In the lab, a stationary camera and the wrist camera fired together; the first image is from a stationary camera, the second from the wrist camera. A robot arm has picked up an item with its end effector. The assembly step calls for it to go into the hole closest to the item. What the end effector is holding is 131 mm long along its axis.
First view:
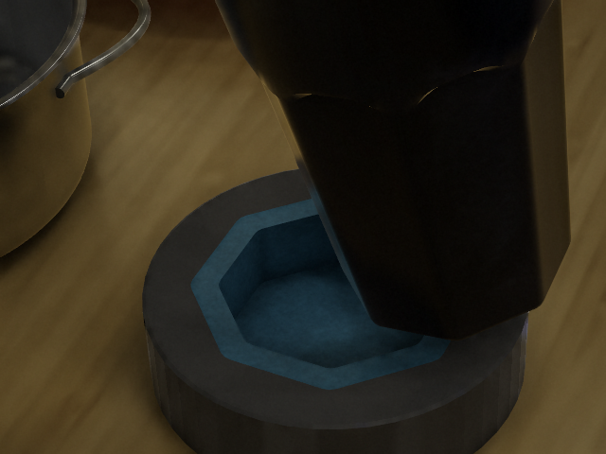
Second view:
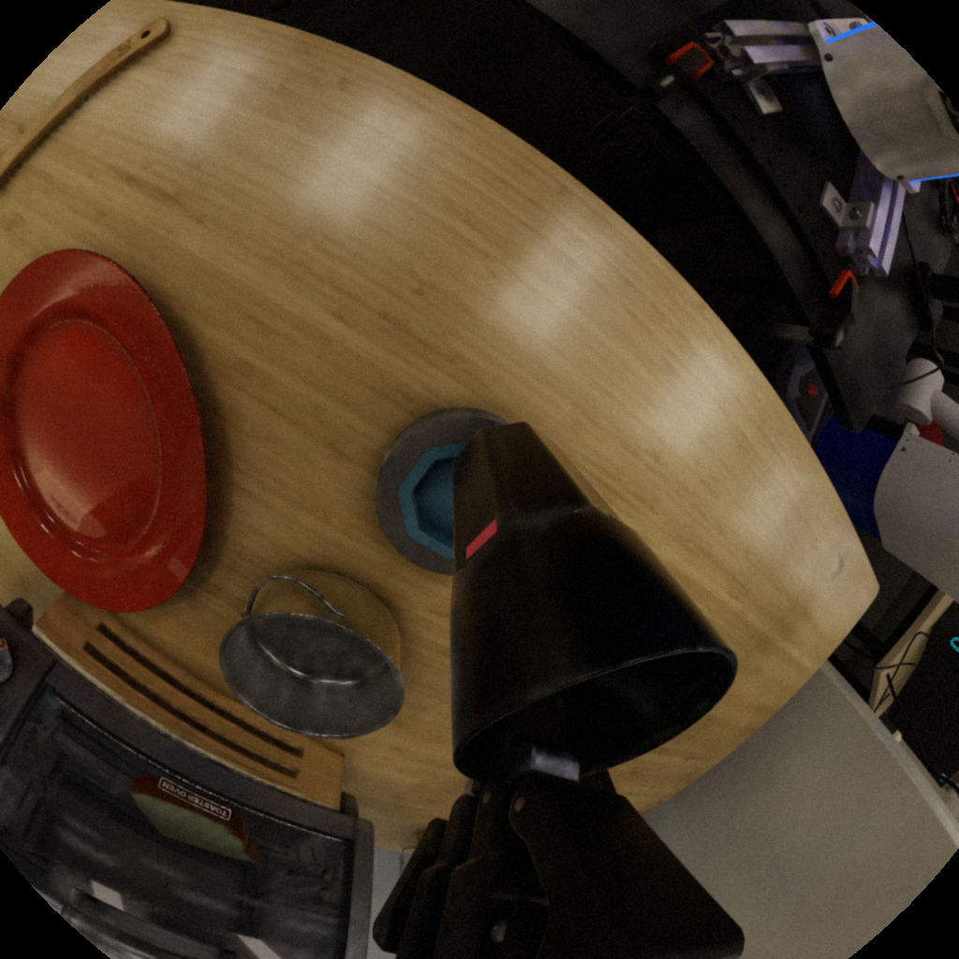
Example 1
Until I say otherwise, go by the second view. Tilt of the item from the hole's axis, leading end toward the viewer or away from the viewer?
Toward

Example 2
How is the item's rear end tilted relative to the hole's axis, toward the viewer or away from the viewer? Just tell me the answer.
Away

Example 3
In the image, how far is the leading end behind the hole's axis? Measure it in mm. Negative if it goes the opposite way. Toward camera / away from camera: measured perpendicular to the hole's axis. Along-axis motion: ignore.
-18

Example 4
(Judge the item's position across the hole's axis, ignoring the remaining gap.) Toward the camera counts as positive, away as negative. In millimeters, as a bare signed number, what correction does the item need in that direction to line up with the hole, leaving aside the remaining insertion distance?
-18
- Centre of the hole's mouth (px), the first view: (335, 284)
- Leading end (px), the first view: (456, 257)
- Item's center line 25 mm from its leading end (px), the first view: (438, 180)
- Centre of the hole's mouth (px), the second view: (463, 503)
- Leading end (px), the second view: (506, 470)
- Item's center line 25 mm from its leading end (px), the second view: (518, 500)
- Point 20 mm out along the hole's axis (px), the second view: (467, 519)
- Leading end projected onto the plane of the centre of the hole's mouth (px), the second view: (499, 457)
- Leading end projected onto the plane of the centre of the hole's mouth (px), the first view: (454, 319)
